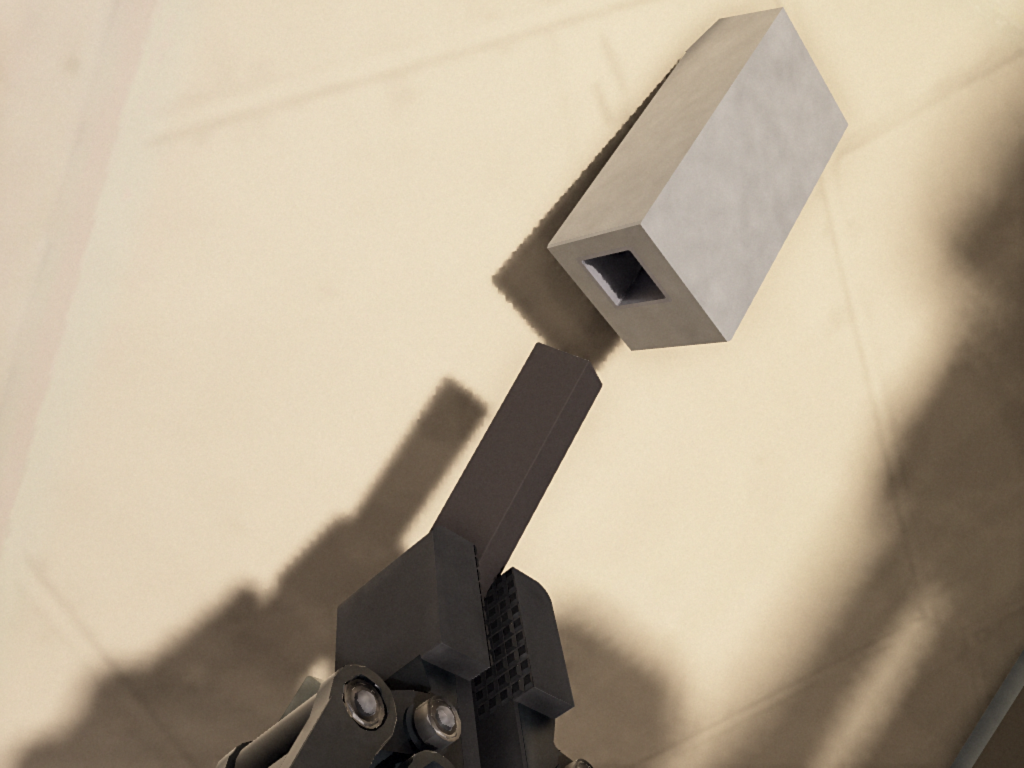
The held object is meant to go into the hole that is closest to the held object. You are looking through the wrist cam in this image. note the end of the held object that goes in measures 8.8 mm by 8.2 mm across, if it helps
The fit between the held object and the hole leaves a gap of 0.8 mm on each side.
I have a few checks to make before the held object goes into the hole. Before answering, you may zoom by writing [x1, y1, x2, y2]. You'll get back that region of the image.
[390, 200, 810, 620]
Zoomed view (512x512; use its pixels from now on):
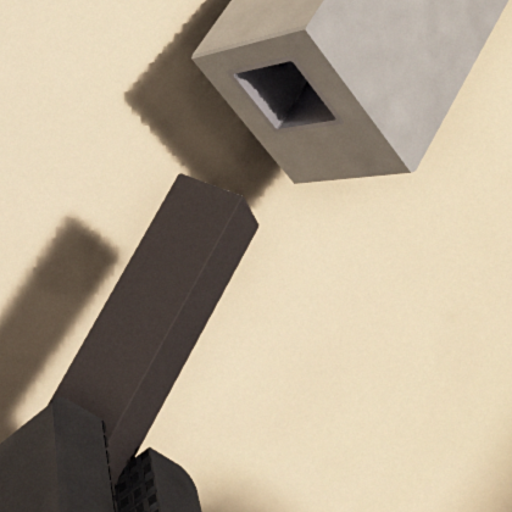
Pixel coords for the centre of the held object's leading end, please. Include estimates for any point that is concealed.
(220, 198)
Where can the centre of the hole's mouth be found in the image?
(283, 96)
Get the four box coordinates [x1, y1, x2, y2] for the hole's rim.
[232, 60, 337, 129]
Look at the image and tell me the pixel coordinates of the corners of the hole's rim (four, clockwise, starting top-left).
(232, 74), (292, 60), (337, 119), (276, 129)
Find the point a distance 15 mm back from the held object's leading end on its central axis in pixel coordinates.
(157, 309)
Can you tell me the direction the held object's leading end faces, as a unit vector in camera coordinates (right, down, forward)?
[0.49, -0.84, 0.24]
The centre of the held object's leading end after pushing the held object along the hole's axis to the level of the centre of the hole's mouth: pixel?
(285, 96)
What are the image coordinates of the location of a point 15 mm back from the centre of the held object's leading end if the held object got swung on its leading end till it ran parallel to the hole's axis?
(155, 299)
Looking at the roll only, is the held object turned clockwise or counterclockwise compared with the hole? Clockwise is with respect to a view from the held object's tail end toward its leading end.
clockwise
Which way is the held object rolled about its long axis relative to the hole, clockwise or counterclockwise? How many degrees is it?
29° clockwise
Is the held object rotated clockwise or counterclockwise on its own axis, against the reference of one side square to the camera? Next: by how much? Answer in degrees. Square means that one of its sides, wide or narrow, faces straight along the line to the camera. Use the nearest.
28° counterclockwise
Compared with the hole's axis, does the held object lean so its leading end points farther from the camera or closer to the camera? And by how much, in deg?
11° closer
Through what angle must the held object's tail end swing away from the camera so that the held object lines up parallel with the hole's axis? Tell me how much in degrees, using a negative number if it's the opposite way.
-11
